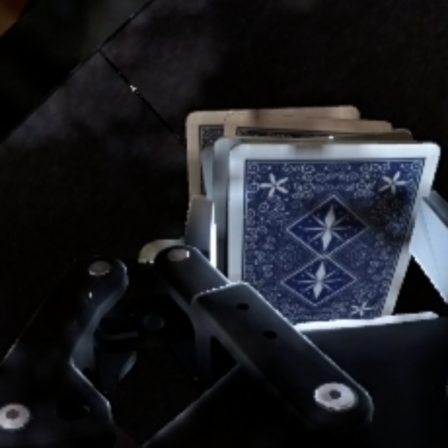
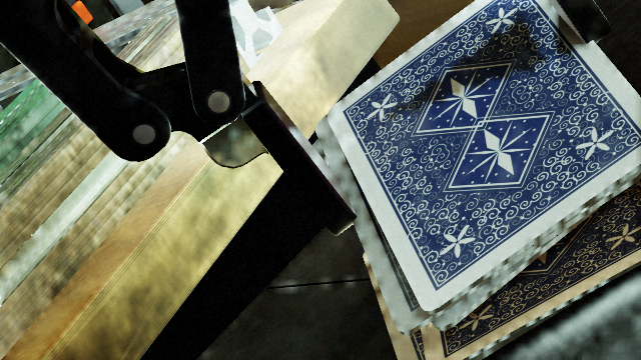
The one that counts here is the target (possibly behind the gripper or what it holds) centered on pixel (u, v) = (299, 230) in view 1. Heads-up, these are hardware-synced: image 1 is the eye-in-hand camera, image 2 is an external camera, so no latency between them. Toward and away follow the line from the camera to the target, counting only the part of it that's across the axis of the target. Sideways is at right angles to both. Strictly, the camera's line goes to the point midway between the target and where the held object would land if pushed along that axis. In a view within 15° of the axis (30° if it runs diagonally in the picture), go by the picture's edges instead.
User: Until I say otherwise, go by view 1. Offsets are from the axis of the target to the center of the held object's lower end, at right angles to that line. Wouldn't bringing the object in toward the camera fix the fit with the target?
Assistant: No

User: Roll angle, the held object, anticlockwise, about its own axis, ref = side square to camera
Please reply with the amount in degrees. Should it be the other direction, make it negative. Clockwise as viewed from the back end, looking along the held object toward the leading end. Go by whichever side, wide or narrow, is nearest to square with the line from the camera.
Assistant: -11

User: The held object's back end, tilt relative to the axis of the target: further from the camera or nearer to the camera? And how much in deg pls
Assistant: Further, 13 degrees

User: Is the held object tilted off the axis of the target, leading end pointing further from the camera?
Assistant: No

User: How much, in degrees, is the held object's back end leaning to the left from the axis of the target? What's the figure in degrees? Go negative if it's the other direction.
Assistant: 12

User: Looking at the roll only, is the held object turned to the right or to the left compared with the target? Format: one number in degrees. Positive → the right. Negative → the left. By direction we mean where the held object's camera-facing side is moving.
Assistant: -6

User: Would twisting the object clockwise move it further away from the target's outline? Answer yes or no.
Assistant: No
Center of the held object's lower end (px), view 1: [309, 246]
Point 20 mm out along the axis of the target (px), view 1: [311, 254]
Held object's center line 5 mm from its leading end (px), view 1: [310, 256]
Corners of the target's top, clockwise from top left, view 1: [224, 111], [394, 121], [357, 321], [209, 324]
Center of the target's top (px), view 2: [531, 224]
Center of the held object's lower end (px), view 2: [476, 148]
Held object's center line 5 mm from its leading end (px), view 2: [465, 135]
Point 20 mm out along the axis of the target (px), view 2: [488, 156]
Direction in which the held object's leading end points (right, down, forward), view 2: [0.56, 0.62, 0.55]
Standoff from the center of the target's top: 21.7 mm
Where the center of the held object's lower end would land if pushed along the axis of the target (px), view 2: [522, 222]
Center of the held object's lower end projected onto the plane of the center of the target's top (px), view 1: [295, 220]

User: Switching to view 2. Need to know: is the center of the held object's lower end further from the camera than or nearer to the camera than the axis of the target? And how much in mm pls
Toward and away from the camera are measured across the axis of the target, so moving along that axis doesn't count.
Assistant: Further, 4.3 mm

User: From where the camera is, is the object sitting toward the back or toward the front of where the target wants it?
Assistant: back
